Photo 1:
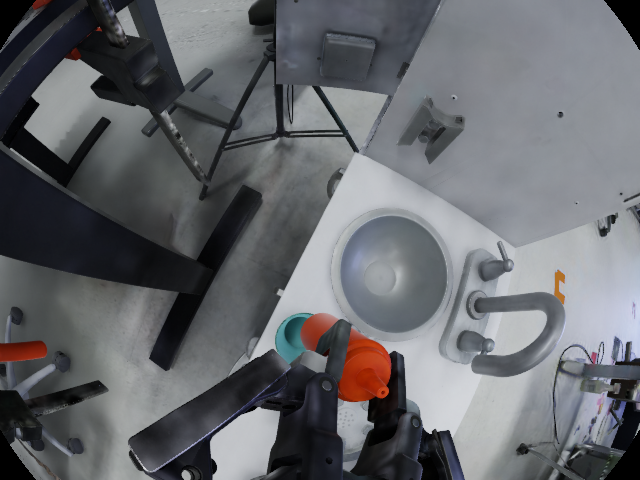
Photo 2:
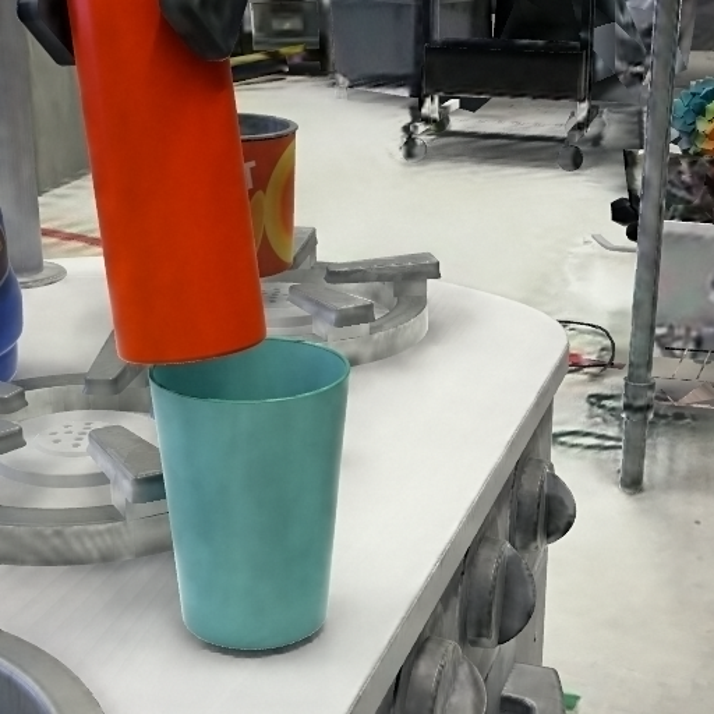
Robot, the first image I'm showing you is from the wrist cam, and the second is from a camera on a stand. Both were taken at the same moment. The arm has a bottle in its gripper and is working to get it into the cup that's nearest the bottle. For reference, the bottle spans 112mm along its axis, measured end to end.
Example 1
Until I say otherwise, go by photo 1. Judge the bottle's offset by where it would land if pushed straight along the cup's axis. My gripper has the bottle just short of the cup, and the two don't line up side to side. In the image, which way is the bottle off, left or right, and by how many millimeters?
Right, 13.5 mm
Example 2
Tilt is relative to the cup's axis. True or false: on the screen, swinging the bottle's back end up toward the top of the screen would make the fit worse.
False
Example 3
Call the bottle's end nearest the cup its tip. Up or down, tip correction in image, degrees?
Down 7°
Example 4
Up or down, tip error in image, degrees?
Up 7°
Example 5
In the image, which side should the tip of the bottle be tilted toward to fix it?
Right
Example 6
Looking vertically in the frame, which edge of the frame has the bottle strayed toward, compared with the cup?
The top edge
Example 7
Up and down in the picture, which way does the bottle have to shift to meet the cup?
Down
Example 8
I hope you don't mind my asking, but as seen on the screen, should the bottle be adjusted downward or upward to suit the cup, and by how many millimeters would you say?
Downward, 7.5 mm
